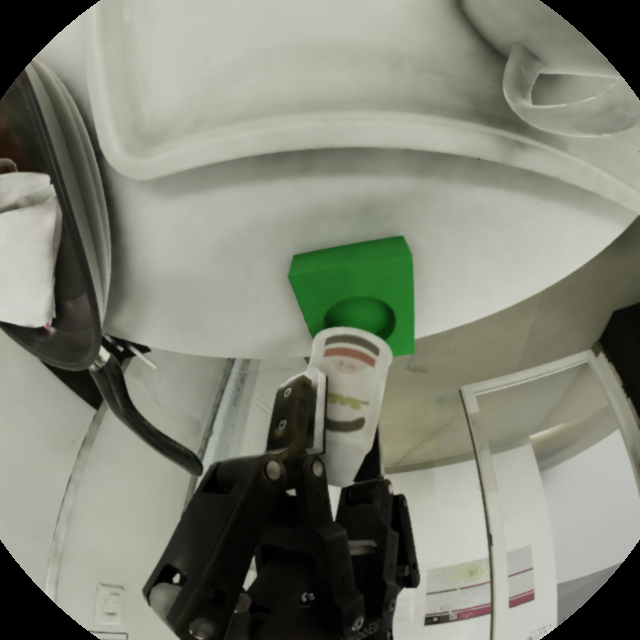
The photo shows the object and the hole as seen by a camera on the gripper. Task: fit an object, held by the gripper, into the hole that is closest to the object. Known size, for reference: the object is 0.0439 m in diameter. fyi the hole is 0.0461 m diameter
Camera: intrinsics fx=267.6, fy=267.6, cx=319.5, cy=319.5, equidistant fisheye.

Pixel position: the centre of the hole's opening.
(359, 325)

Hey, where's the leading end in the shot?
(352, 350)

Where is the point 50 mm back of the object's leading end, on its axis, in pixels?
(330, 439)

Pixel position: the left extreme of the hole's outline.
(322, 327)

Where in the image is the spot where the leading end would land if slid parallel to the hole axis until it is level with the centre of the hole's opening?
(351, 319)

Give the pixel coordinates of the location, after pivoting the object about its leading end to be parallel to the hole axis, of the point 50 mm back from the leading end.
(354, 437)

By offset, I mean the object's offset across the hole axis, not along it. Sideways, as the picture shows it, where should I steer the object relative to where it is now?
Further right

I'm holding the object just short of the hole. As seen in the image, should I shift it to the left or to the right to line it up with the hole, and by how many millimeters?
To the right, 4.8 mm

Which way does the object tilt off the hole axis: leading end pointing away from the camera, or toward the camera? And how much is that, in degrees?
toward, 9°

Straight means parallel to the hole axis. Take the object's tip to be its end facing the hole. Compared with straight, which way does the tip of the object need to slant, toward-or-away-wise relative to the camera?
Away from the camera

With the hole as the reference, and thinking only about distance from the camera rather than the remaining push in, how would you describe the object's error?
Closer to the camera than the target

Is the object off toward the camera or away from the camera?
toward the camera

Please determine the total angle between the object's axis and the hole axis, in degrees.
16°
